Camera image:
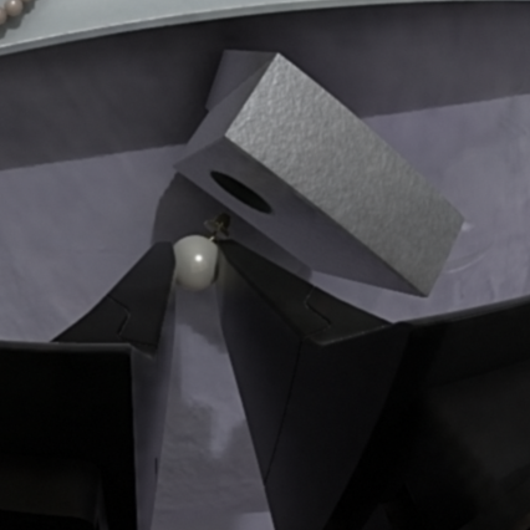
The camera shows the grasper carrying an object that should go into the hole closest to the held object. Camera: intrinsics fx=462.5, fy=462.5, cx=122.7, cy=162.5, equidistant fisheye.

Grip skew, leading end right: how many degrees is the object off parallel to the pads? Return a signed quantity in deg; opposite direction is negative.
+36
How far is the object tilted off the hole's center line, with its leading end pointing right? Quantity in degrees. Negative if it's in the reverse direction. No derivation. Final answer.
0
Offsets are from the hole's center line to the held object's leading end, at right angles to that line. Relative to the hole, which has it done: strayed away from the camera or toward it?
away
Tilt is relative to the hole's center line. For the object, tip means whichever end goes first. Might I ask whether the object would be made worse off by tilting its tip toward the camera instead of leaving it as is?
No
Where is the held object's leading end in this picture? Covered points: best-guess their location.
x=227, y=214
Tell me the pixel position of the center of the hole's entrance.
x=240, y=192
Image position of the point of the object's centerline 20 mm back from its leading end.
x=180, y=284
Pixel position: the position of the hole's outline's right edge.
x=271, y=213
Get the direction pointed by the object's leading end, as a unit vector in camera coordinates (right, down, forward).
[0.58, -0.78, 0.22]
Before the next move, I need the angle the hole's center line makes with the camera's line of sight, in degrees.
78 deg
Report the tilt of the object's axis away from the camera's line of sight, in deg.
75 deg
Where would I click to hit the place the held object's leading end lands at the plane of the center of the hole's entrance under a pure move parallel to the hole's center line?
x=238, y=197
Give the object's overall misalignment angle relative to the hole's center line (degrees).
6 deg
